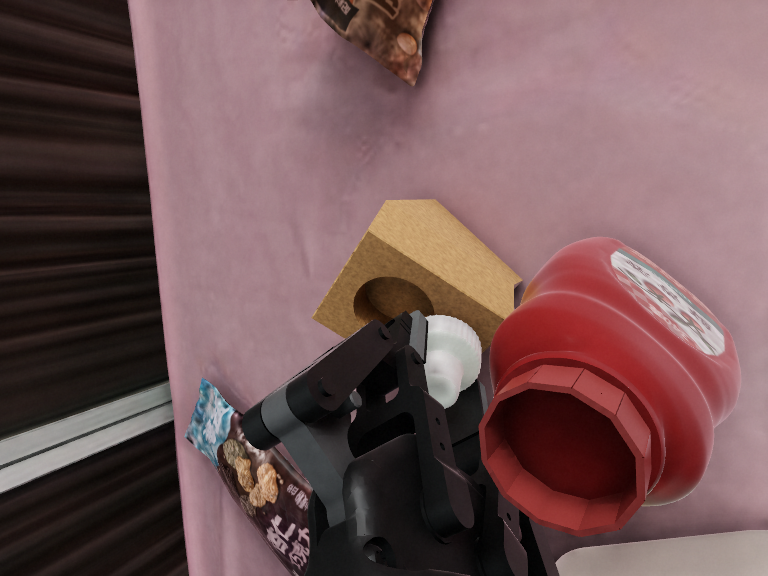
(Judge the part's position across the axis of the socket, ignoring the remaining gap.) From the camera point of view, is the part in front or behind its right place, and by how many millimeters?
Behind, 10.9 mm
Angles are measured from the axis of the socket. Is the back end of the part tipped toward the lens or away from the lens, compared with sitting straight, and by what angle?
Toward the lens, 3.8°
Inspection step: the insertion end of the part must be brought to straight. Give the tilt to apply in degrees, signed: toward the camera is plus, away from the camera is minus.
3.8°
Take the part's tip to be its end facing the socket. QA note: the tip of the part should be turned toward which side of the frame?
Right
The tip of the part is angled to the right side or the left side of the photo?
It is angled to the left side.
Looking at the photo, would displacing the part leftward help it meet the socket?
Yes
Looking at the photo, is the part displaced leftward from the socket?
No
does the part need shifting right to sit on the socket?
no
